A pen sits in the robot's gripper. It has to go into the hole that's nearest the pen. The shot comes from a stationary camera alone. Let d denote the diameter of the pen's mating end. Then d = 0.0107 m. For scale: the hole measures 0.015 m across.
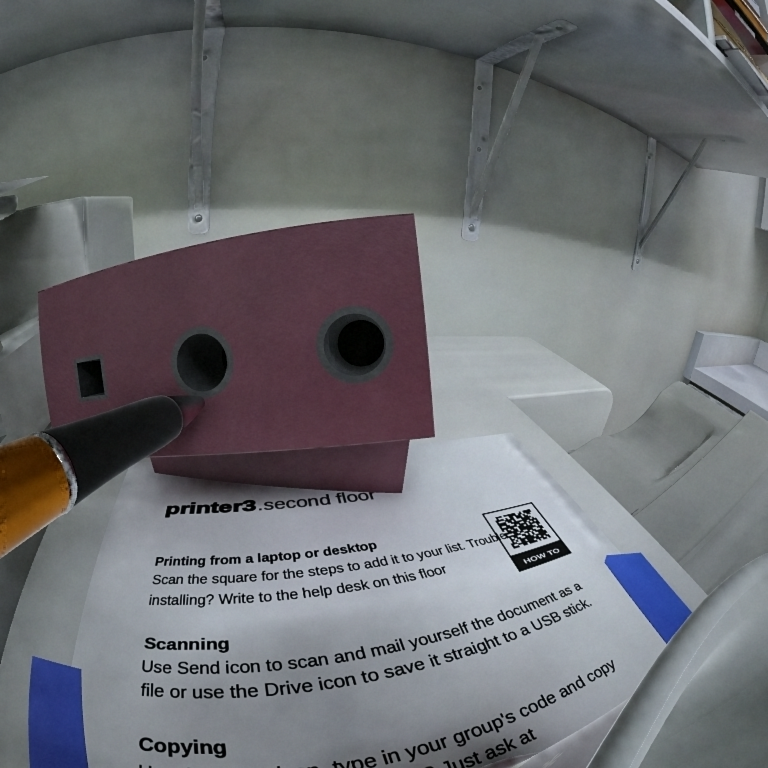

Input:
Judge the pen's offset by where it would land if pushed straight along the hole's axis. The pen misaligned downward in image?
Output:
Yes

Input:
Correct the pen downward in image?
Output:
No

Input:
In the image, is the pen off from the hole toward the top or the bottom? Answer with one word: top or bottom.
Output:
bottom

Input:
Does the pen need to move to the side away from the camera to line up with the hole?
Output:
No

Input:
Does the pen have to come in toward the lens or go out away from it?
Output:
in

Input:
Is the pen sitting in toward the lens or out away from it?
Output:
out
